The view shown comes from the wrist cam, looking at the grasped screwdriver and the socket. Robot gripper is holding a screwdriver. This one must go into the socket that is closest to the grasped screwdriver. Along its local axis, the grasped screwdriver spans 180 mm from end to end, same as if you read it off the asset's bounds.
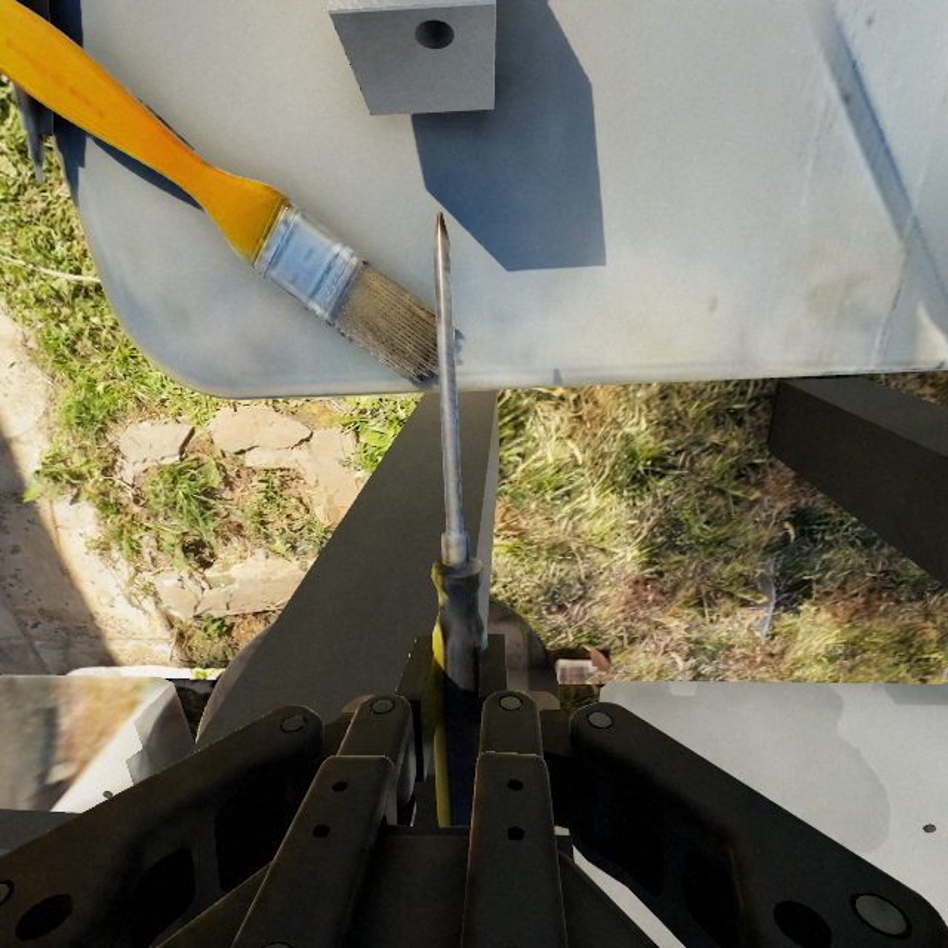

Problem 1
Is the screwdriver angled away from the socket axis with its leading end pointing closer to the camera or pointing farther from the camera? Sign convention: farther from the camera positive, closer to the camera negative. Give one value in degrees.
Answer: -1
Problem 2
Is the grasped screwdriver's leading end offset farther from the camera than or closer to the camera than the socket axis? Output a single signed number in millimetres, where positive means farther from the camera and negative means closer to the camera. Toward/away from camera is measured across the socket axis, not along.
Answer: 5.6
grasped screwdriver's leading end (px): (440, 212)
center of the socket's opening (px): (434, 35)
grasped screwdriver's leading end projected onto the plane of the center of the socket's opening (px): (433, 51)
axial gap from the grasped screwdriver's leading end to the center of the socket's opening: 36.5 mm
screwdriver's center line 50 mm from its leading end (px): (447, 410)
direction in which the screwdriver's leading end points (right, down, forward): [-0.03, -0.99, -0.17]
